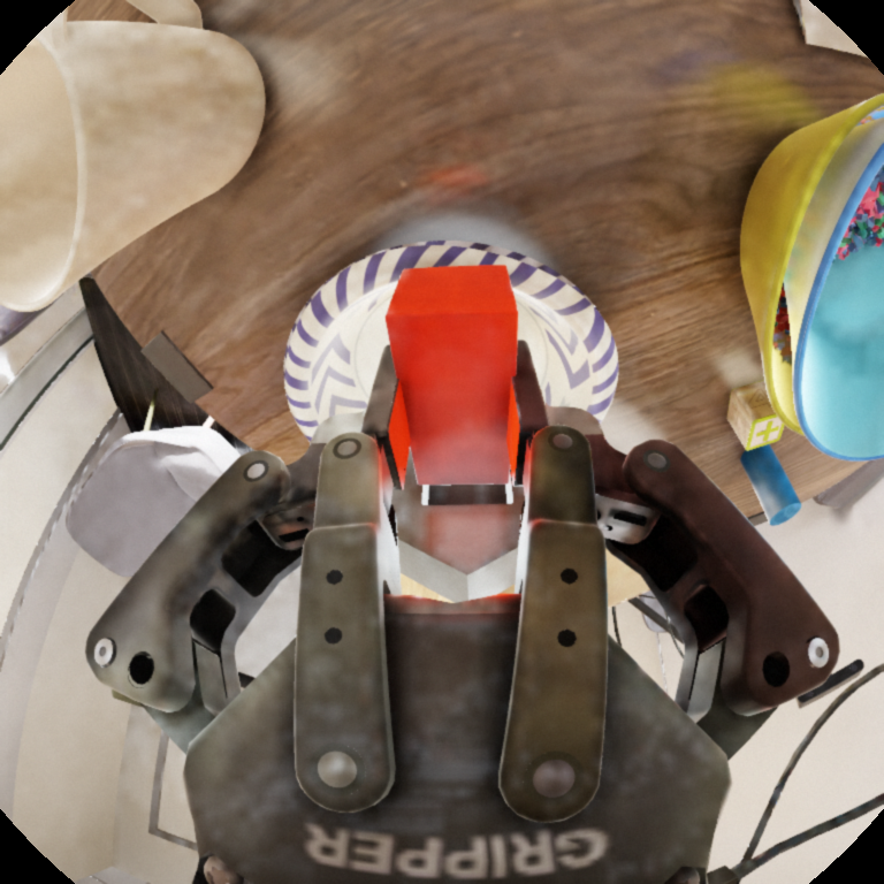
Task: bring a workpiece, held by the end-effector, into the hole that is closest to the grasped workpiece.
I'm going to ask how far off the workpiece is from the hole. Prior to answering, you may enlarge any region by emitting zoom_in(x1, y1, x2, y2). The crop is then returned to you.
zoom_in(290, 260, 660, 630)
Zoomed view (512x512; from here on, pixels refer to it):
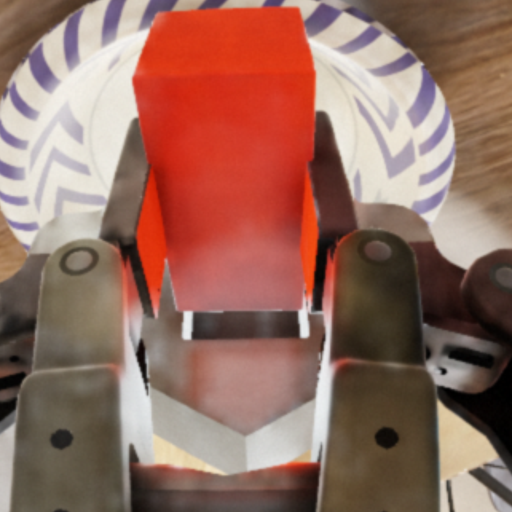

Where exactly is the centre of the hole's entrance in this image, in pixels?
(244, 289)

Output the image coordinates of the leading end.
(239, 265)

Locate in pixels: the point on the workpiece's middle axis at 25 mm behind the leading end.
(235, 186)

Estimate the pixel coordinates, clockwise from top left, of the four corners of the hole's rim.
(187, 247), (299, 244), (309, 337), (180, 340)

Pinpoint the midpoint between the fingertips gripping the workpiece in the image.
(231, 150)

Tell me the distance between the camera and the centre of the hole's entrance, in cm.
13.8 cm

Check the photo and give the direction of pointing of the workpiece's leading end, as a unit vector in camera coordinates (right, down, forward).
[0.08, 0.70, 0.71]

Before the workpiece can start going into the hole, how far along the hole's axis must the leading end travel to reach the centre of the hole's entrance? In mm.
6.0 mm

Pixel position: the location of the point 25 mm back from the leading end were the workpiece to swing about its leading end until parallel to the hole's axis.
(236, 188)

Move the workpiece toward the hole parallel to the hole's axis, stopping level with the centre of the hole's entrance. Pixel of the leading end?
(240, 281)

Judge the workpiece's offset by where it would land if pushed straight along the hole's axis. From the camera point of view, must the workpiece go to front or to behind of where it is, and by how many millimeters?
To front, 2.6 mm

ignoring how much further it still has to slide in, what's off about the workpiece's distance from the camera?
it's too far

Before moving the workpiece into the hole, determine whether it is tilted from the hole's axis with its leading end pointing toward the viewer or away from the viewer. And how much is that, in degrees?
1 deg toward

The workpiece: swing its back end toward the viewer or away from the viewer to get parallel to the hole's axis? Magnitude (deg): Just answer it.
1 deg toward

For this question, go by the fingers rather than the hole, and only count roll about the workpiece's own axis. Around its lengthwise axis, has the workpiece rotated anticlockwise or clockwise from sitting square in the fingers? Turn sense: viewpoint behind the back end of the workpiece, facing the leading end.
clockwise

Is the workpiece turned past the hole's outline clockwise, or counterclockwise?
clockwise

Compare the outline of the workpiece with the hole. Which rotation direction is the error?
Clockwise

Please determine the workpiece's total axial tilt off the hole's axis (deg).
1
